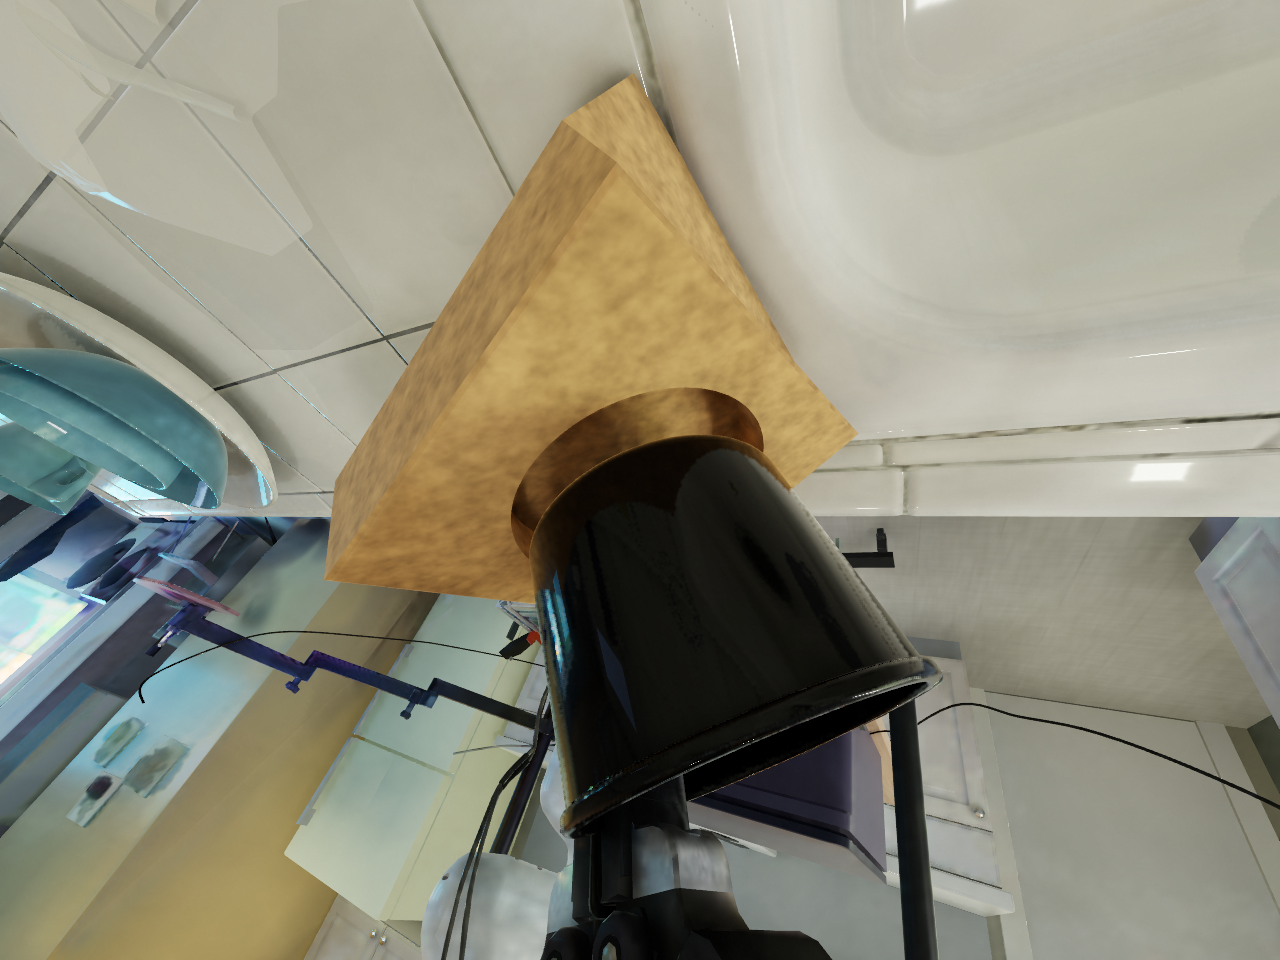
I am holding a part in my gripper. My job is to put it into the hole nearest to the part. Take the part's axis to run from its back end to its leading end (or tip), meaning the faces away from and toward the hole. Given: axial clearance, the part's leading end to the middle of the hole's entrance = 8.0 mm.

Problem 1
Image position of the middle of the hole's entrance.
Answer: (646, 499)

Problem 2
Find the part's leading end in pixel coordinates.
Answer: (654, 521)

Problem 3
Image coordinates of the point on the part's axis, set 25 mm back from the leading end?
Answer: (687, 600)

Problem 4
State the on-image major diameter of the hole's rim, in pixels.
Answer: 270

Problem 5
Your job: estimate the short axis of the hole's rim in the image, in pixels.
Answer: 163

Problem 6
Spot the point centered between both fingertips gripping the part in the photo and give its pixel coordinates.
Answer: (629, 720)

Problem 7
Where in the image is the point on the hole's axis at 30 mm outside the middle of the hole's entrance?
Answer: (689, 586)

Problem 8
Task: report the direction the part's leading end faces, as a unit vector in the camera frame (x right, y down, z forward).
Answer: [-0.31, -0.72, 0.62]

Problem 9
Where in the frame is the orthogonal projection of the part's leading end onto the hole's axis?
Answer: (656, 520)

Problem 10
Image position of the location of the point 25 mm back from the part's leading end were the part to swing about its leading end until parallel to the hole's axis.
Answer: (692, 597)

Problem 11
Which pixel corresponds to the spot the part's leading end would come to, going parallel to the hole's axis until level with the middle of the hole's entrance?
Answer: (644, 500)

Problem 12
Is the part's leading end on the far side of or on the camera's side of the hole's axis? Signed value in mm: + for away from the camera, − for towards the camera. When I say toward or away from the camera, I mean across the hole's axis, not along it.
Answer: 0

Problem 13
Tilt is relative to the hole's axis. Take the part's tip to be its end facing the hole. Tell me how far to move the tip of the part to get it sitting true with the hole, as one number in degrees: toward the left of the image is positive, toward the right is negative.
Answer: 3°

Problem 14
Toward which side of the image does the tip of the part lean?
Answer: Right

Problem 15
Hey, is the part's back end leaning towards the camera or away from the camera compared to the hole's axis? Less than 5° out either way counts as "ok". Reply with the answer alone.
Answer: ok

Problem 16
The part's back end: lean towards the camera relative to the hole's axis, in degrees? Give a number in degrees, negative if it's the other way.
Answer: -1

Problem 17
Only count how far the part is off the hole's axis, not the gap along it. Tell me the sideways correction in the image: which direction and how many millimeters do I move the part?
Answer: Right, 1 mm

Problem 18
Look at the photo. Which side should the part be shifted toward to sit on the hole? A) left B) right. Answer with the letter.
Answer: B
